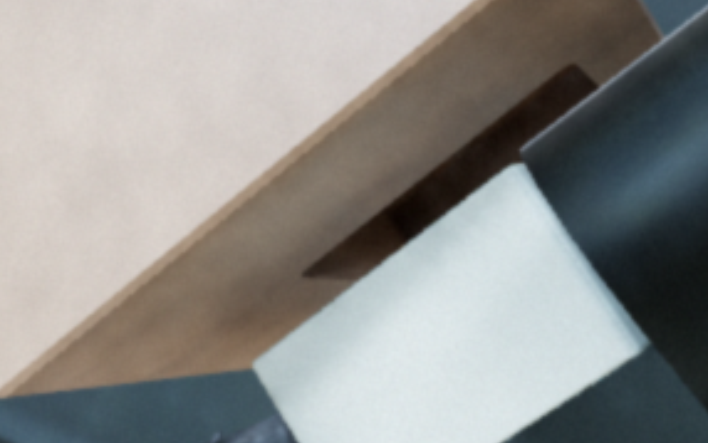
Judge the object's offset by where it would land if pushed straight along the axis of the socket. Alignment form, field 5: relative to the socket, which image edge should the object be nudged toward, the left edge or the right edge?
Right edge
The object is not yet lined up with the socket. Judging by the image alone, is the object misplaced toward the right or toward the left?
Toward the left
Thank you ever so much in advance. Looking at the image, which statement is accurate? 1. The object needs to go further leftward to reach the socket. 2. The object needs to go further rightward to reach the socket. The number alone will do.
2
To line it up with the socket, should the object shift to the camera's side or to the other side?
the other side
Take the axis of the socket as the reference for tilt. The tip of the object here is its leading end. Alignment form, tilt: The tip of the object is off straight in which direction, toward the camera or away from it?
The tip is off straight by 7° toward the camera.
